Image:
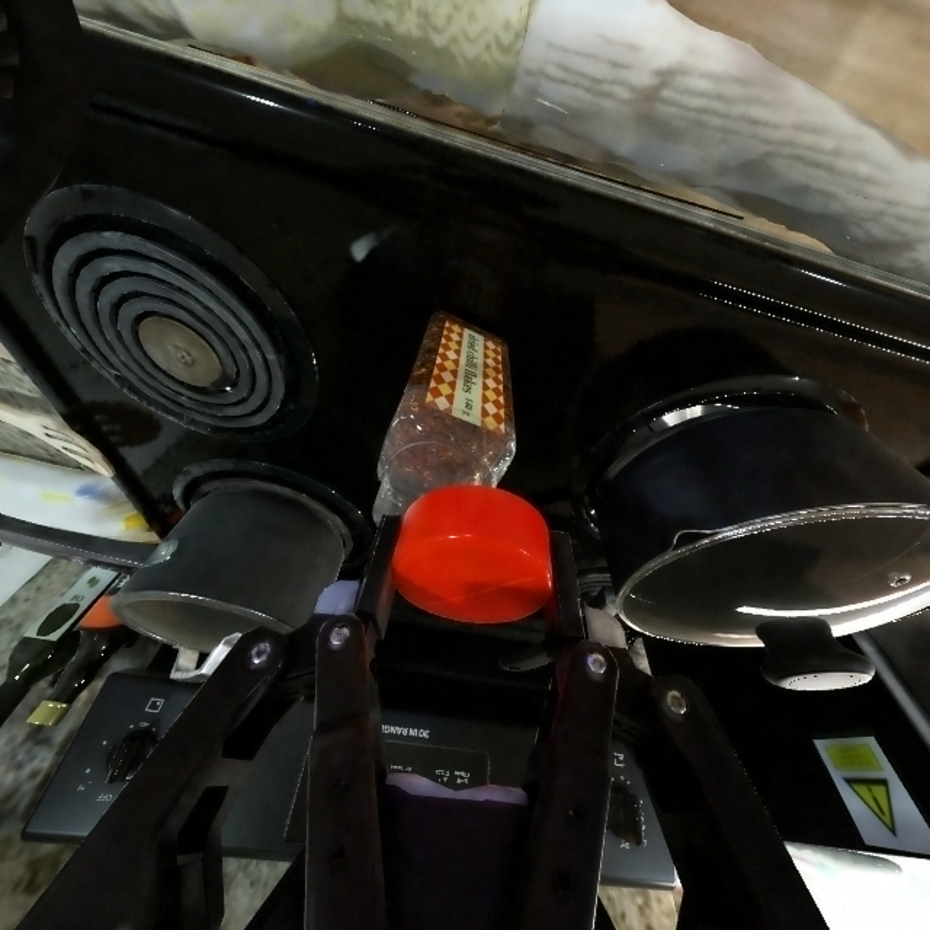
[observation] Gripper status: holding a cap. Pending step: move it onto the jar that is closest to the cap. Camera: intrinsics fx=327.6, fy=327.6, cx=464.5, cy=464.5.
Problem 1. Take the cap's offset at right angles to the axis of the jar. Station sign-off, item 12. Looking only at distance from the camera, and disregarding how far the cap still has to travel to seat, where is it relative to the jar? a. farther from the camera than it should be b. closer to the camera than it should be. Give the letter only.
b
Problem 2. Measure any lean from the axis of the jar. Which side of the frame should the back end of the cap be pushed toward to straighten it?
Right
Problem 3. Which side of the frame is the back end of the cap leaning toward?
Left
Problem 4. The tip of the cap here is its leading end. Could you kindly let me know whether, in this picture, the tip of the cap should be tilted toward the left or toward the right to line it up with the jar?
The tip should be tilted toward the left.
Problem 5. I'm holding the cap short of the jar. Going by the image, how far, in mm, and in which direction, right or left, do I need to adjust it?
17.0 mm, left
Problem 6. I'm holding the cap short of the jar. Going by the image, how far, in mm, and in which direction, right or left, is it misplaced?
17.0 mm, right
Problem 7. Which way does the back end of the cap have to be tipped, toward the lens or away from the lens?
Away from the lens
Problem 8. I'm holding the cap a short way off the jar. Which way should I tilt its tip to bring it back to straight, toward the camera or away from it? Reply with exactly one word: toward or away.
toward
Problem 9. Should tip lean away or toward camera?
toward
